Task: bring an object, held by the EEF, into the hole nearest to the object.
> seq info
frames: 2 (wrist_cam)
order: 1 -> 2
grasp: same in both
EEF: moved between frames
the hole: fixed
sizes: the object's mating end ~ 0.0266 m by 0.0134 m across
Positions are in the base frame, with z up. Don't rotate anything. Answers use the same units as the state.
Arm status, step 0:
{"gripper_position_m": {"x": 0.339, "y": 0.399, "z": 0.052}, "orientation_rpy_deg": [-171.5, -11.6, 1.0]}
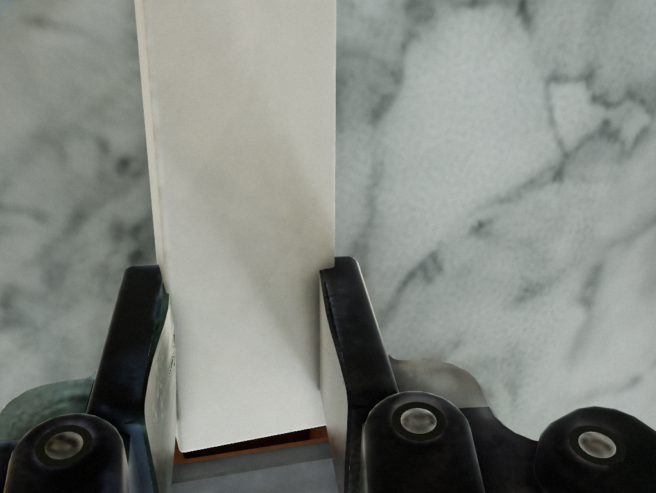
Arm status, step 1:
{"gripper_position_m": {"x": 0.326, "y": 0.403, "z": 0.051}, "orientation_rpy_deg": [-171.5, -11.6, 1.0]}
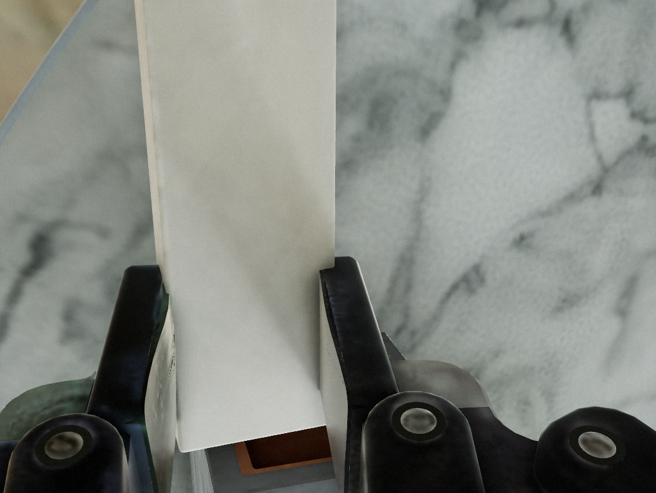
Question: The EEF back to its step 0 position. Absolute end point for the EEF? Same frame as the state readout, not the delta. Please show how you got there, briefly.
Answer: Now at {"x": 0.326, "y": 0.403, "z": 0.051}
Move by {"x": 0.013, "y": -0.004, "z": 0.001}
x: 0.326 + 0.013 = 0.339
y: 0.403 - 0.004 = 0.399
z: 0.051 + 0.001 = 0.052
Answer: {"x": 0.339, "y": 0.399, "z": 0.052}

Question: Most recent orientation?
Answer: [-171.5, -11.6, 1.0]
